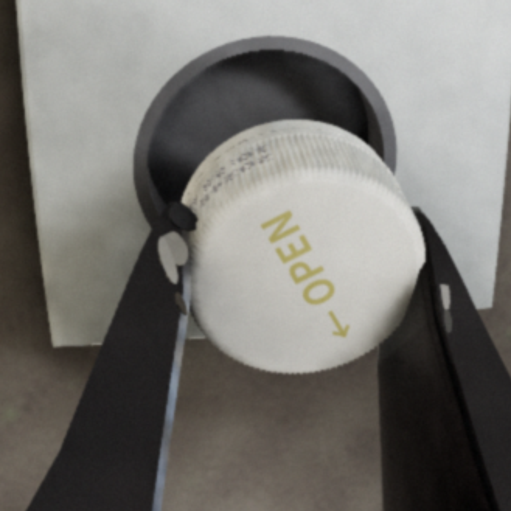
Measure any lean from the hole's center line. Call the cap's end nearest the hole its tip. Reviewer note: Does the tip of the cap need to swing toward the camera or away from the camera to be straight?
The tip needs to swing 2° away from the camera.
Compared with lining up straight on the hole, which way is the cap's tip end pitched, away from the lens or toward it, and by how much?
Toward the lens, 2°
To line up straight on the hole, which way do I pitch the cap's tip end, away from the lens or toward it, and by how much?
Away from the lens, 2°
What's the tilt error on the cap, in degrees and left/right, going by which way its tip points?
2° right
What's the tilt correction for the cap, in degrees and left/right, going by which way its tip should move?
2° left
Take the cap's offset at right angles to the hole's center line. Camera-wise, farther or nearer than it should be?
Farther
